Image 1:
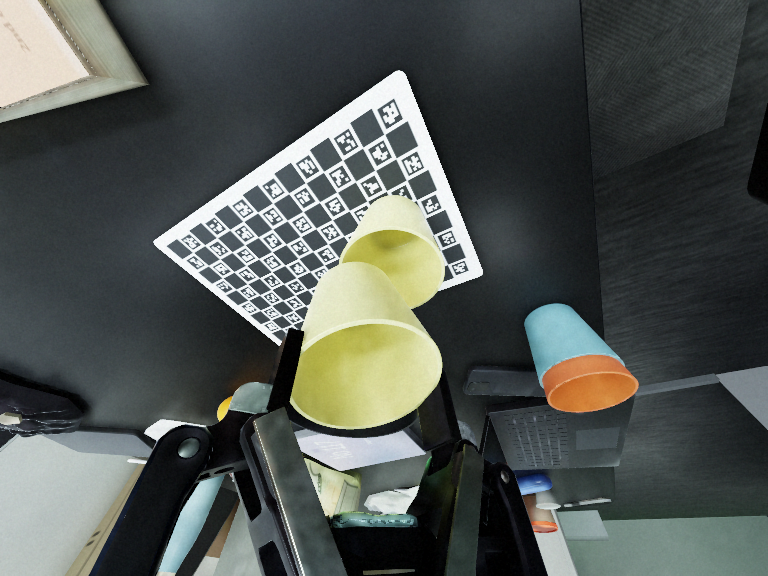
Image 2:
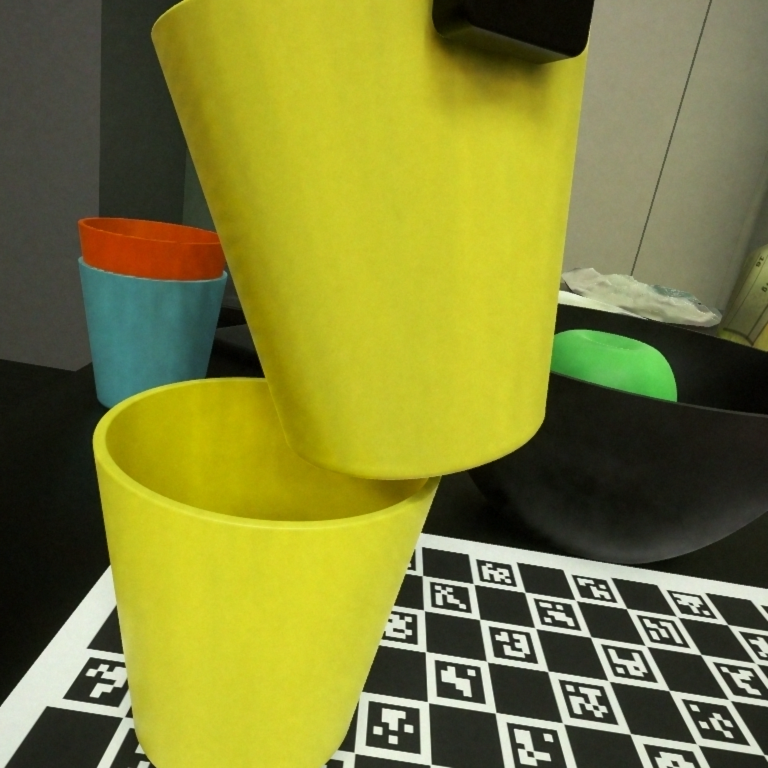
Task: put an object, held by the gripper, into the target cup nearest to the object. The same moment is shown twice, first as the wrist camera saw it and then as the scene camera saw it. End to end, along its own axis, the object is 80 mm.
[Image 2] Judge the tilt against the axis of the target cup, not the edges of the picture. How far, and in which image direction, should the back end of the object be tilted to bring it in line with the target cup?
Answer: 16° to the right
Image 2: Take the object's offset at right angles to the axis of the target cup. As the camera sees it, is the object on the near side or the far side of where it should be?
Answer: the near side
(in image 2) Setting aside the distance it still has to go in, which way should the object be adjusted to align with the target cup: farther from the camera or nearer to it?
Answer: Farther
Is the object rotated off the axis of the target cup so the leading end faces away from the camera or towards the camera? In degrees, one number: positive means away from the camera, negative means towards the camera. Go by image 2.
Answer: 1
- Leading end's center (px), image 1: [354, 295]
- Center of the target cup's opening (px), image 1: [391, 274]
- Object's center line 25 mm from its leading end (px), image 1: [357, 315]
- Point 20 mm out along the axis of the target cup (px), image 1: [390, 292]
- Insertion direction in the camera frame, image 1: [0.05, -0.65, 0.76]
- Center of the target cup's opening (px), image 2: [278, 434]
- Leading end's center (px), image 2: [413, 421]
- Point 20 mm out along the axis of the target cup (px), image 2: [287, 352]
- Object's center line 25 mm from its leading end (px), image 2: [402, 314]
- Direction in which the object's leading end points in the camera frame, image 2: [0.11, 0.94, 0.33]
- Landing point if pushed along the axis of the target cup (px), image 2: [406, 456]
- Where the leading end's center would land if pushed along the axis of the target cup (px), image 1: [356, 287]
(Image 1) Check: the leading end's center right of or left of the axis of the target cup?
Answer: Left
